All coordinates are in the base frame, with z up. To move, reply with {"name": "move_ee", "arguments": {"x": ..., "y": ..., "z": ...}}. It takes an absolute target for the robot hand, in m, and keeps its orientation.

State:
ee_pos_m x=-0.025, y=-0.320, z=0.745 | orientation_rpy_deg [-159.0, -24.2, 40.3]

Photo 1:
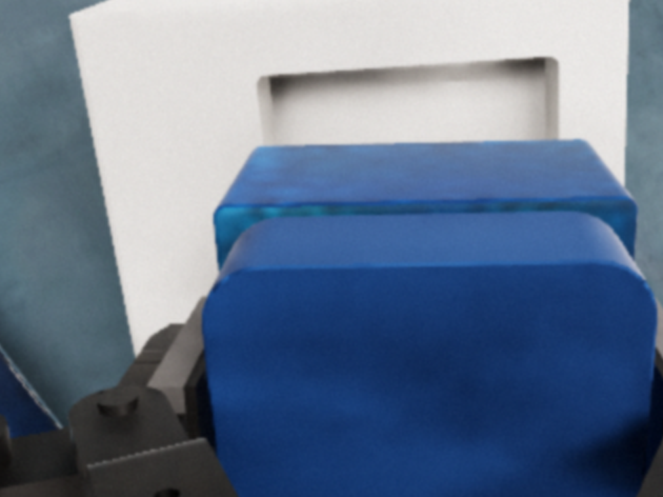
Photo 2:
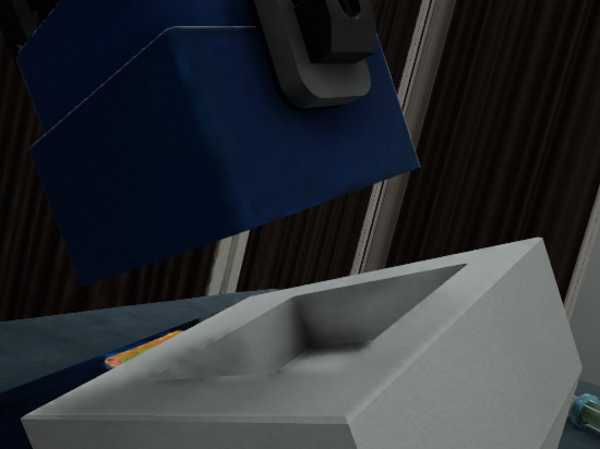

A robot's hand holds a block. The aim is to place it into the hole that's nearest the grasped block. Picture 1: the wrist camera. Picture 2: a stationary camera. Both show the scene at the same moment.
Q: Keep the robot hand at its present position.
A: {"name": "move_ee", "arguments": {"x": -0.025, "y": -0.320, "z": 0.745}}
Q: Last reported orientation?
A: [-159.0, -24.2, 40.3]
